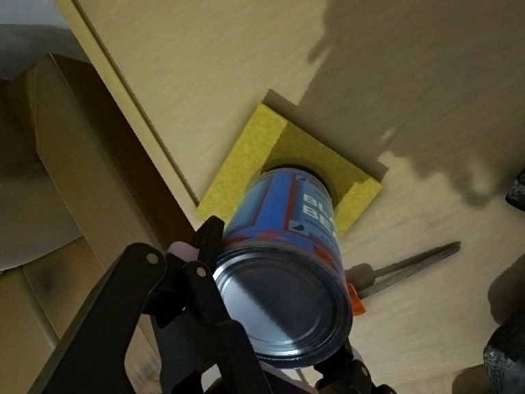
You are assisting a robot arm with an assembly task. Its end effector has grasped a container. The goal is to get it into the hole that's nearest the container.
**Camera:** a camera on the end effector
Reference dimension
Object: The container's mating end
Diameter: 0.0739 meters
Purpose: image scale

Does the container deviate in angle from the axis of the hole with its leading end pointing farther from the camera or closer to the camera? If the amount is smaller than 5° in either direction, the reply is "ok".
Closer

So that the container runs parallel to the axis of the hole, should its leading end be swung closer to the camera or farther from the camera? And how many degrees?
8.7° farther

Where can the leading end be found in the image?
(287, 209)

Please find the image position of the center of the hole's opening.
(289, 204)

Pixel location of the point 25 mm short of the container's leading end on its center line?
(284, 223)

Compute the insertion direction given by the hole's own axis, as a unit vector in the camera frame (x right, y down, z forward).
[0.19, -0.22, 0.96]

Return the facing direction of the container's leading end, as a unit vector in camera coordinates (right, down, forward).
[0.16, -0.38, 0.91]

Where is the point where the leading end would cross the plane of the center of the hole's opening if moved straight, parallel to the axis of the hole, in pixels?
(289, 204)

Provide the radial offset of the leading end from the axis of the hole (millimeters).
0.4
